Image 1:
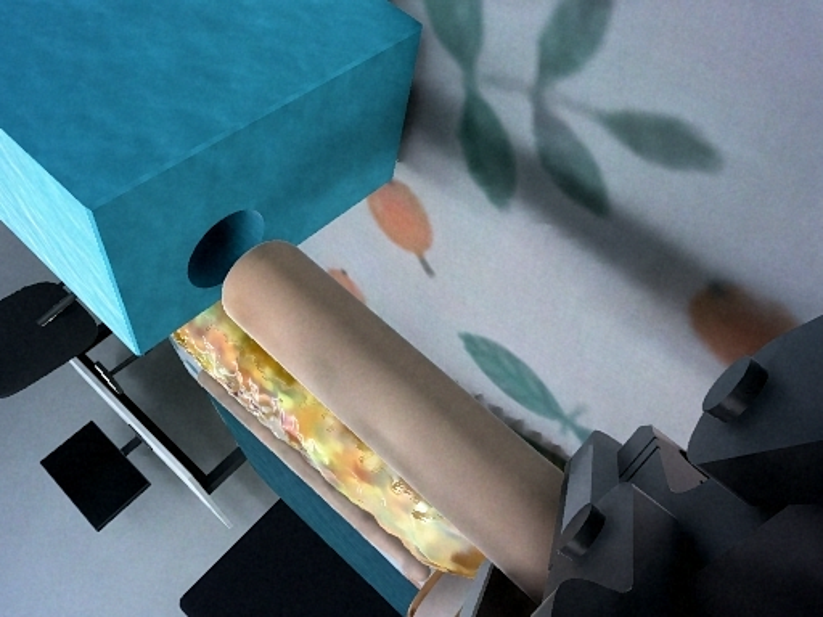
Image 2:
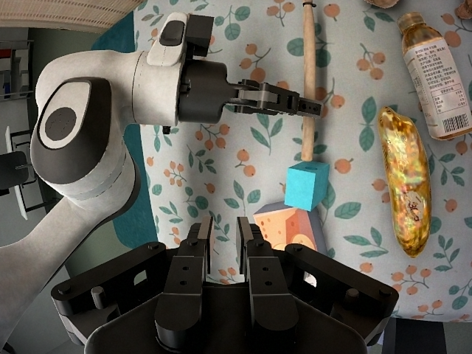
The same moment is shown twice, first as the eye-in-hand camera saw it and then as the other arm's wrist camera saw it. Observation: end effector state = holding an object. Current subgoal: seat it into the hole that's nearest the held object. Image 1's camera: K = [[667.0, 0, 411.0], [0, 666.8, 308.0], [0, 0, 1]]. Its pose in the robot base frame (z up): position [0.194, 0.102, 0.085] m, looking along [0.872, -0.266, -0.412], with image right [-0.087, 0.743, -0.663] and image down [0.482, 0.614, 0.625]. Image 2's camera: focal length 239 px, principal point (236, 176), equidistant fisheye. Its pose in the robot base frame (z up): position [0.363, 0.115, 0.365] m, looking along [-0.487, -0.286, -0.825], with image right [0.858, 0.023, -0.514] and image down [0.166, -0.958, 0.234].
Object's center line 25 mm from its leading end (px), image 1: (354, 362)
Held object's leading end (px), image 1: (246, 266)

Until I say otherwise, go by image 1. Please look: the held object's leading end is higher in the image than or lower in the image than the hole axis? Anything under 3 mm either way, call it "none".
none
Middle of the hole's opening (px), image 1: (227, 249)
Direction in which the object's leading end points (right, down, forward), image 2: [0.00, 0.96, 0.29]
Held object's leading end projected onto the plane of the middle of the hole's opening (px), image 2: (306, 167)
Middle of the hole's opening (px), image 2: (311, 168)
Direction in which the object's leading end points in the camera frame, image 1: [-0.74, -0.61, 0.29]

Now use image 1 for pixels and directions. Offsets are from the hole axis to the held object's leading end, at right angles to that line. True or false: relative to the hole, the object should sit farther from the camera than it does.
True

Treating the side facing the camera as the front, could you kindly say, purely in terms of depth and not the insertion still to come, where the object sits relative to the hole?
In front of it
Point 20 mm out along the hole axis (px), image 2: (312, 153)
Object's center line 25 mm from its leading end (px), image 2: (307, 143)
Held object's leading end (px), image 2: (306, 161)
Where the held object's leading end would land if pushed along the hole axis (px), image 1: (210, 234)

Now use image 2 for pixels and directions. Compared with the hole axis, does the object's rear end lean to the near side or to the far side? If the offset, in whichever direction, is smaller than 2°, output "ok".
ok
